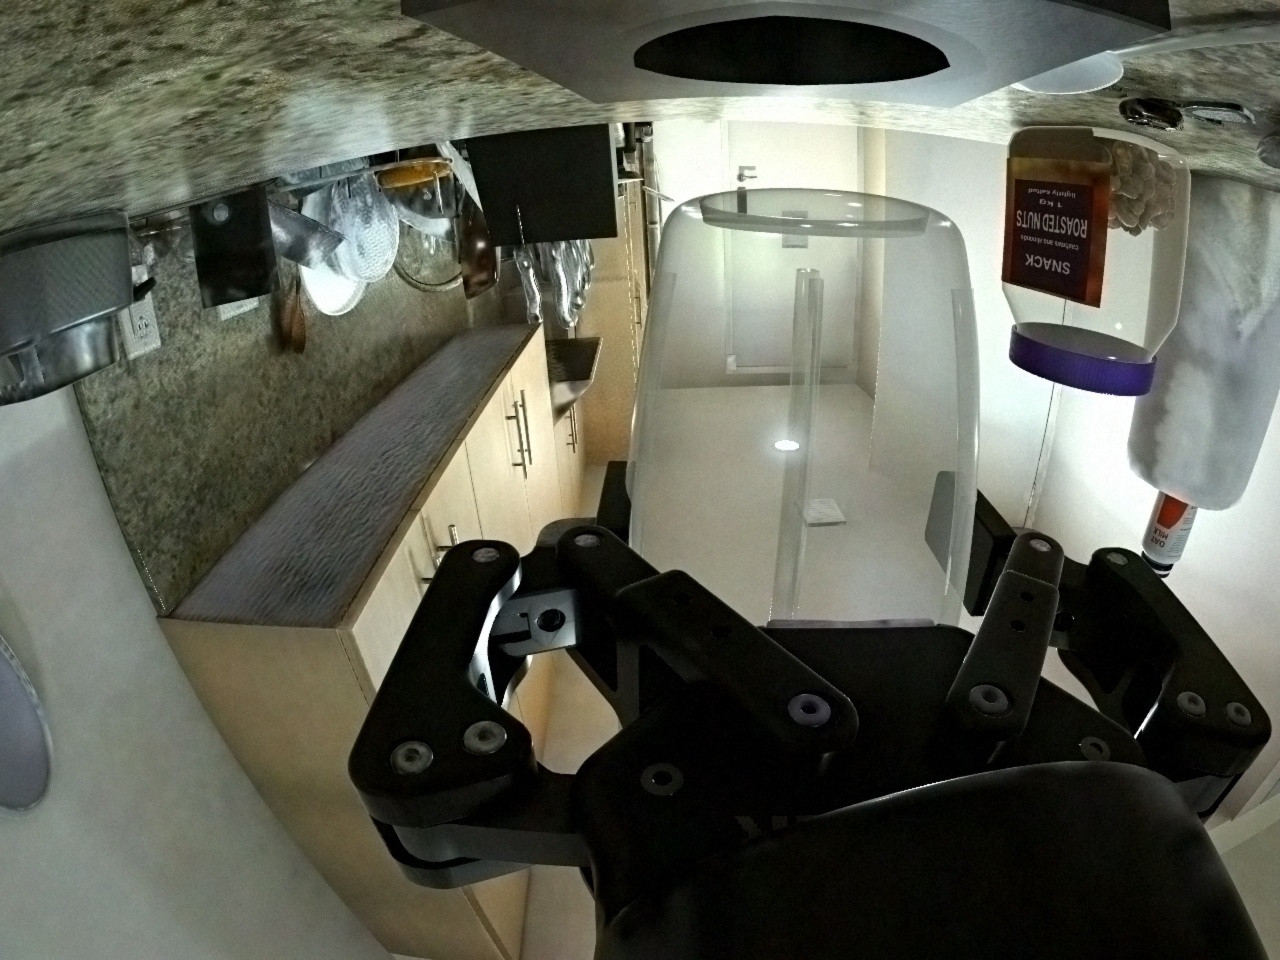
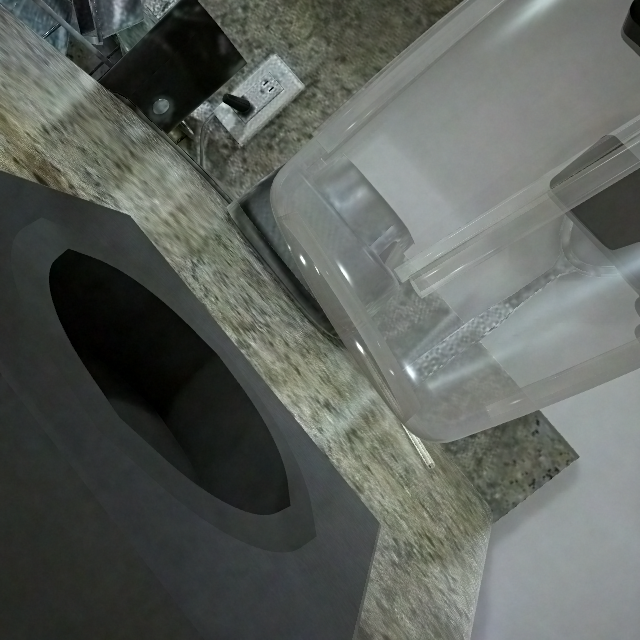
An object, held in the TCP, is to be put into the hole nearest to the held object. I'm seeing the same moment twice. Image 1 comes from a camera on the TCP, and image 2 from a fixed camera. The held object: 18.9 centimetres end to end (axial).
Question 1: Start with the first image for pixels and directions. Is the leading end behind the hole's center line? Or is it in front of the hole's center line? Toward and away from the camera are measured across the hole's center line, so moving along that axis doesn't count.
in front
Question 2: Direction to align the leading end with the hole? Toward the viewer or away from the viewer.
away
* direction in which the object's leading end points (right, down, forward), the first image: [0.00, -0.95, -0.30]
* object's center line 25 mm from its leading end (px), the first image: (811,315)
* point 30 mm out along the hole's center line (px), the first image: (794,174)
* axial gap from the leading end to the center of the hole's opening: 37.9 mm
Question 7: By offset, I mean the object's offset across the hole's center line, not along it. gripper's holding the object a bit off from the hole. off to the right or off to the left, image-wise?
to the right
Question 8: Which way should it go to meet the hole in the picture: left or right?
Left
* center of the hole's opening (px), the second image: (180,377)
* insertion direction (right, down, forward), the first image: [-0.05, -0.90, -0.43]
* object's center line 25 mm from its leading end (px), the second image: (440,257)
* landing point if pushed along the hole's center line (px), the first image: (810,46)
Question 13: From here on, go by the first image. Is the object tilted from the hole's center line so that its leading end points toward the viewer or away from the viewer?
away
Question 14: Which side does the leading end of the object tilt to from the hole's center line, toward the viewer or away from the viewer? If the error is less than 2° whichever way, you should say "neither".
away
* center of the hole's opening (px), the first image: (790,58)
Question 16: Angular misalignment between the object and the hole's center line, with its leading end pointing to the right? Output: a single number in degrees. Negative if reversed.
1
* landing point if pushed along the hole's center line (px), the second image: (212,427)
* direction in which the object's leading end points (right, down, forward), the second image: [-0.84, 0.52, 0.11]
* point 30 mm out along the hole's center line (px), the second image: (277,293)
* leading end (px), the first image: (814,206)
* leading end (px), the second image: (341,319)
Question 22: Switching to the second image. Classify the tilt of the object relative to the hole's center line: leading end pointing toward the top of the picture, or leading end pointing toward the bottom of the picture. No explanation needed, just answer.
up
